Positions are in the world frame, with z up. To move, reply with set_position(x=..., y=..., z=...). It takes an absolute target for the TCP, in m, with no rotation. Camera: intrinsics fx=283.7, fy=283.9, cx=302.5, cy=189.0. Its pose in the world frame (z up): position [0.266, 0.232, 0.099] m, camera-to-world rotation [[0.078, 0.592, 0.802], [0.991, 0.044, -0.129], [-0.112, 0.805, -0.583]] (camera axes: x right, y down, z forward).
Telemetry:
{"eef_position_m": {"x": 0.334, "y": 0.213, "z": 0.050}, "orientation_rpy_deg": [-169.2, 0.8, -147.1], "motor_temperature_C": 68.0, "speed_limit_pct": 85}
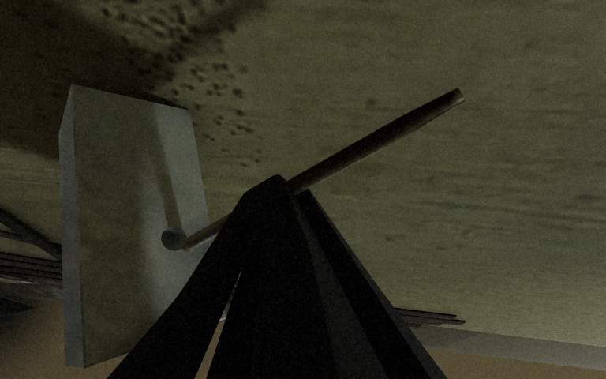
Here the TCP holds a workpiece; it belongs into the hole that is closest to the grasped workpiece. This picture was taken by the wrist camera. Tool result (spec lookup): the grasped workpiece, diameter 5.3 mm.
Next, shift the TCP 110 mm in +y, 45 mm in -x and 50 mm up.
set_position(x=0.289, y=0.323, z=0.100)
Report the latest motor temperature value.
68.0 C
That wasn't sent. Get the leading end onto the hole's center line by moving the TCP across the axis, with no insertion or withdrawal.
set_position(x=0.331, y=0.210, z=0.048)
